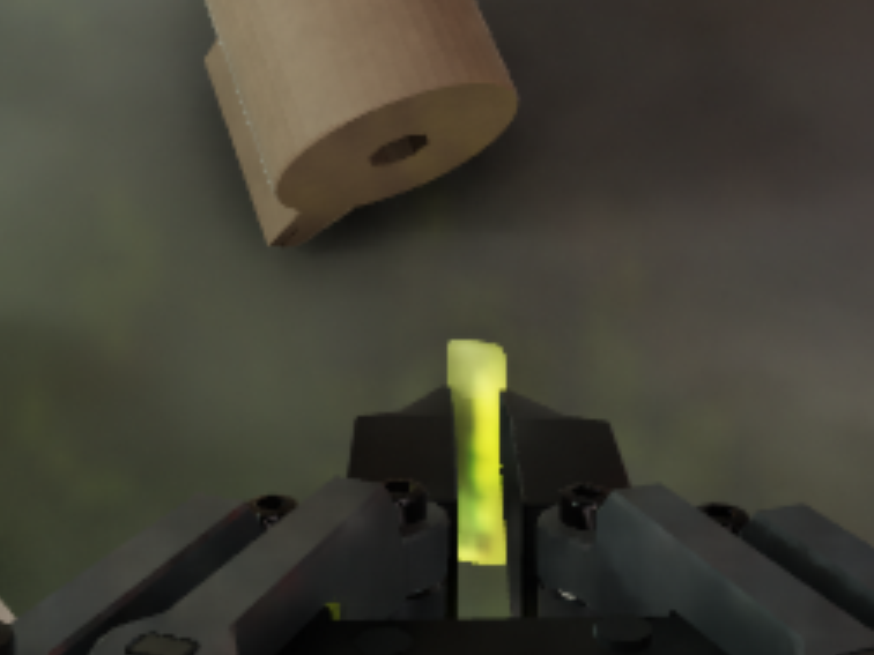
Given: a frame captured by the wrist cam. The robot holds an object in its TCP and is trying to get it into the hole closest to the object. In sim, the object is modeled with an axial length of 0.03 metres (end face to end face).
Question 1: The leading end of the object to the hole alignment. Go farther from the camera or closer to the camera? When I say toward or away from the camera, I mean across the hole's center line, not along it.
farther

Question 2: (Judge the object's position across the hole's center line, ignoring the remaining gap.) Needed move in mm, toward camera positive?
-3.0 mm

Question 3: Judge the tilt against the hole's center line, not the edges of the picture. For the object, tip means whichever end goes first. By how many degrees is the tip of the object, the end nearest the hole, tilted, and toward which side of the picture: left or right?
22° to the right

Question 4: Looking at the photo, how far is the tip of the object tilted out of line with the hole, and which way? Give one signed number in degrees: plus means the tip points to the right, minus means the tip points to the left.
22°
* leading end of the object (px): (474, 339)
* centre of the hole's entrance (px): (398, 150)

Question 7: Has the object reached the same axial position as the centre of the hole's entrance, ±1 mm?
no
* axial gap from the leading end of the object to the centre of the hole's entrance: 32.2 mm
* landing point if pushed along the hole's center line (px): (396, 144)
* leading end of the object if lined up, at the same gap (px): (476, 343)
